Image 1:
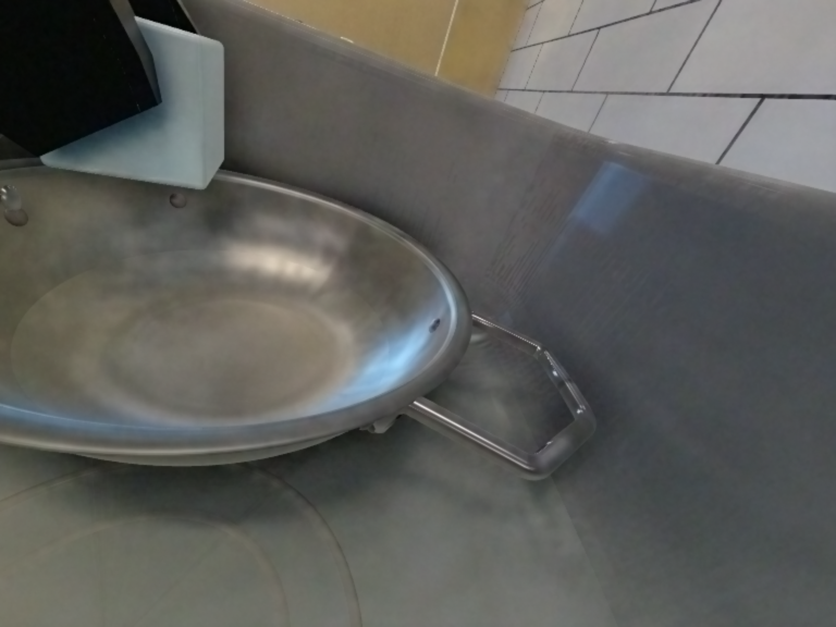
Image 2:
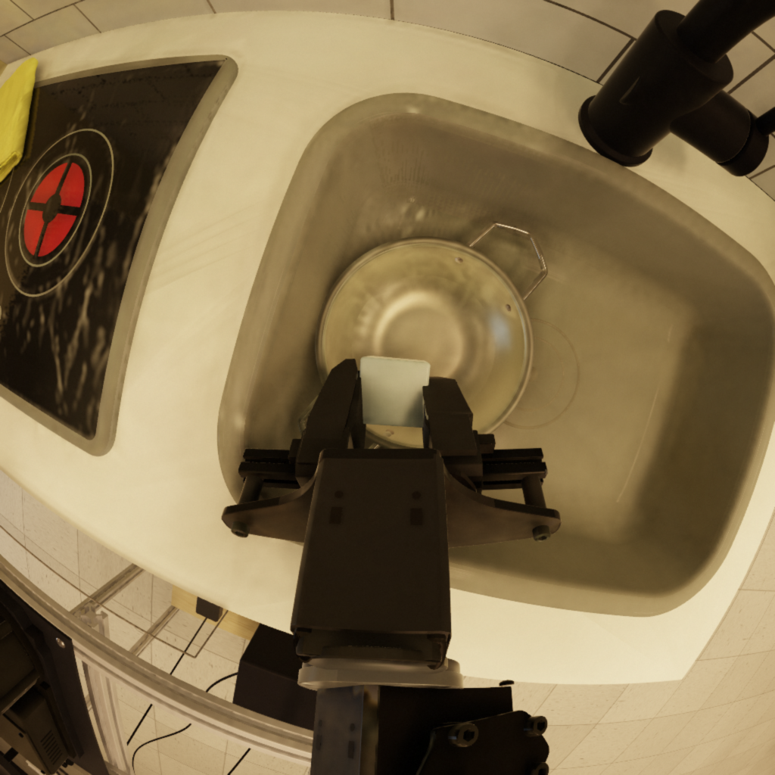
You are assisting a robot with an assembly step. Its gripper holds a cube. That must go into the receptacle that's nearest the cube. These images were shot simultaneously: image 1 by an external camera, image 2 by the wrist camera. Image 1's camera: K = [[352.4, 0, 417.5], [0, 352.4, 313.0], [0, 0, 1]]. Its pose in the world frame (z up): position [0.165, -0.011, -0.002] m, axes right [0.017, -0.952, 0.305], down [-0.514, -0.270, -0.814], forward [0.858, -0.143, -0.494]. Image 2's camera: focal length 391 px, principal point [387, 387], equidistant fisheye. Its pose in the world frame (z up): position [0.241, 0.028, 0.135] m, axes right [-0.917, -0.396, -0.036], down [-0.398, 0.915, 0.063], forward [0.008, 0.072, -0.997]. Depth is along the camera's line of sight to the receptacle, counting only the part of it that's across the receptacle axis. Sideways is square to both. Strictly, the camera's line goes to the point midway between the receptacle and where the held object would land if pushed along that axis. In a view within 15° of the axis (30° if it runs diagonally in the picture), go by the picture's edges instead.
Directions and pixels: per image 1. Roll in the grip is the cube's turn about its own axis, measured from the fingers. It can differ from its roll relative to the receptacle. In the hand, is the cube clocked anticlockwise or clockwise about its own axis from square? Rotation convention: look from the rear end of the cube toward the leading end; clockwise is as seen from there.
Clockwise

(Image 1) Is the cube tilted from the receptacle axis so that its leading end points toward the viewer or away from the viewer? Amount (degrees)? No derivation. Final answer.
1.7 deg toward

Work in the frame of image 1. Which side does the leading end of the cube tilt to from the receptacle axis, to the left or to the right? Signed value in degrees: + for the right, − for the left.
3.0

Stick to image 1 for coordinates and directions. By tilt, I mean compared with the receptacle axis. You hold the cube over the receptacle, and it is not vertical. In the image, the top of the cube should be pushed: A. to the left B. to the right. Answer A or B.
B

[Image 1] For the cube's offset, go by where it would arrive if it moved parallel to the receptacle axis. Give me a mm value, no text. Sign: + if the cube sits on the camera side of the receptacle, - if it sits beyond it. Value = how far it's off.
-14

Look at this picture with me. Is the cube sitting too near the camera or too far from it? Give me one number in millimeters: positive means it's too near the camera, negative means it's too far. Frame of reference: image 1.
-14 mm

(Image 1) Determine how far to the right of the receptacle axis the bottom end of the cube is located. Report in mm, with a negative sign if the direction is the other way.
-17

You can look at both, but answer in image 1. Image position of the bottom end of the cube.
[149, 164]

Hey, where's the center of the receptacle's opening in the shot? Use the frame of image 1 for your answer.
[247, 242]

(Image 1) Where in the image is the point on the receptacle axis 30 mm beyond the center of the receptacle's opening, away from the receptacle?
[259, 75]

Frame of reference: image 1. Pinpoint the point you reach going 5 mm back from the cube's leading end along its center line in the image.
[146, 137]

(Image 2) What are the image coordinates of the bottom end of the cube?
[395, 385]

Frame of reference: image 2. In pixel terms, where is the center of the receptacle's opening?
[425, 344]

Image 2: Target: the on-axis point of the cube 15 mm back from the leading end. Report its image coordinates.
[394, 390]

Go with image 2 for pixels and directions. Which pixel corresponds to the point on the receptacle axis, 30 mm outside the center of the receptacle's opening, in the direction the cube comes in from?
[430, 340]

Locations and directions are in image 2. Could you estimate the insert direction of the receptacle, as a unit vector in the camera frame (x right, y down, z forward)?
[0.04, -0.06, 1.00]

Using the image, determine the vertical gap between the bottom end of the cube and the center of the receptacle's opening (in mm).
8

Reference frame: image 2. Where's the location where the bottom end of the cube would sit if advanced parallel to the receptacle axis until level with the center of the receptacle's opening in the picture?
[396, 384]

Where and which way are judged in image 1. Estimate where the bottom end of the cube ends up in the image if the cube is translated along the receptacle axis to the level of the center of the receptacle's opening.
[152, 203]

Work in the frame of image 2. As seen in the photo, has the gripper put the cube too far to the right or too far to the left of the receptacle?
It has put it too far to the left.

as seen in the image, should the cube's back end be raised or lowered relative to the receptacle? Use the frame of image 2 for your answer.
it should be raised.

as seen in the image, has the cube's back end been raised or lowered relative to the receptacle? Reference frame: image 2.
it's been lowered.
